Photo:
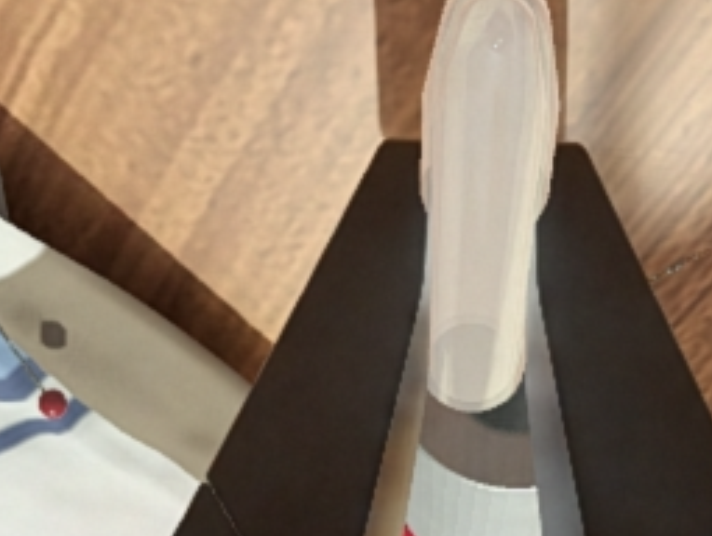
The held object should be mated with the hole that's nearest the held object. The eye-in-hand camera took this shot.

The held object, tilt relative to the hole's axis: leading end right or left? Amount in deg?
0 degrees

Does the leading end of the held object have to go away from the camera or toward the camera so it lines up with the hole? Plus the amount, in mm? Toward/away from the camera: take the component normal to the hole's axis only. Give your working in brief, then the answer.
Leading end at (471, 362), hole at (515, 372)
Gap along the axis ≈ 5.3 mm
Pushed straight in, it lands at (470, 378)
Its miss has a component of 12.5 px toward the camera
Scale that way ≈ 8.94 px/mm
Offset = 12.5 / 8.94 = 1.4 mm
Final answer: 1.4 mm away
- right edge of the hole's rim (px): (580, 380)
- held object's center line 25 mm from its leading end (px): (478, 269)
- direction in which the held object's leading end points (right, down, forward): [-0.01, 0.60, 0.80]
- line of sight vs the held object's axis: 19 degrees
